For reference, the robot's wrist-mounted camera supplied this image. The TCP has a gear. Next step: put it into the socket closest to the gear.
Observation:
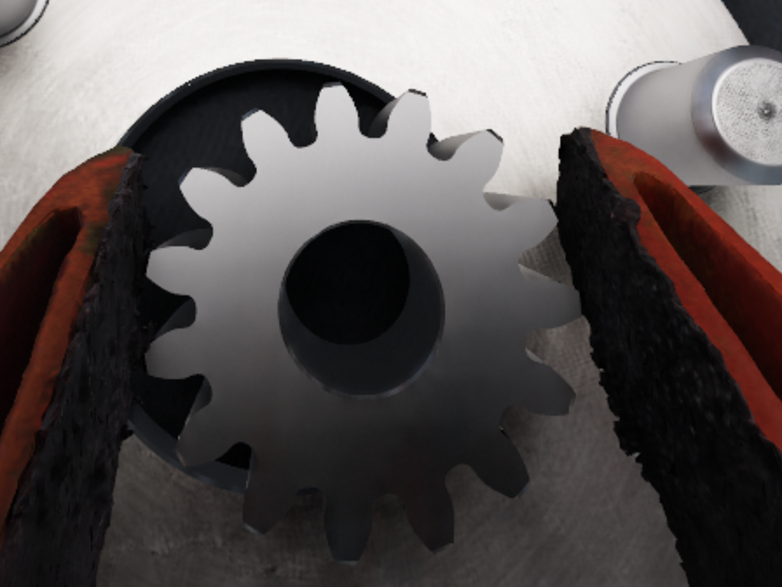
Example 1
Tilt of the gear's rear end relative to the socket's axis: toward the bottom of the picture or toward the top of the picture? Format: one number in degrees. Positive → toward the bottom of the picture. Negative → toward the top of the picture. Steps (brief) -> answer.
Leading end at (347,276)
20 mm back along its center line: (357,299)
If it were straight, that would be at (354,295)
The difference has a component of 3.8 px toward the bottom of the picture
At about 10.73 px/mm, that's 3.8 / 10.73 = 0.4 mm
Its rear end leans asin(0.4 / 20) = 1° that way, so its leading end points toward the top of the picture
Answer: +1
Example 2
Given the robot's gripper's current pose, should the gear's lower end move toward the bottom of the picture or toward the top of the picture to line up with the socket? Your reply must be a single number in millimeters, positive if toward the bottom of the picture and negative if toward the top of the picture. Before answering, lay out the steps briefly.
Leading end at (347,276), socket at (277,263)
Gap along the axis ≈ 2.8 mm
Pushed straight in, it lands at (346,274)
Its miss has a component of 11.0 px toward the bottom of the picture
Scale that way ≈ 8.54 px/mm
Offset = 11.0 / 8.54 = 1.3 mm
Answer: -1.3
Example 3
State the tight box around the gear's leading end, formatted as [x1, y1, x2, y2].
[175, 100, 520, 470]
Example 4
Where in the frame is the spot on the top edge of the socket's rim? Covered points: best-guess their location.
(278,60)
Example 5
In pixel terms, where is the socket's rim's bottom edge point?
(276,494)
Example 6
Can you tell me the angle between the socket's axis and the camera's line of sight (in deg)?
5°
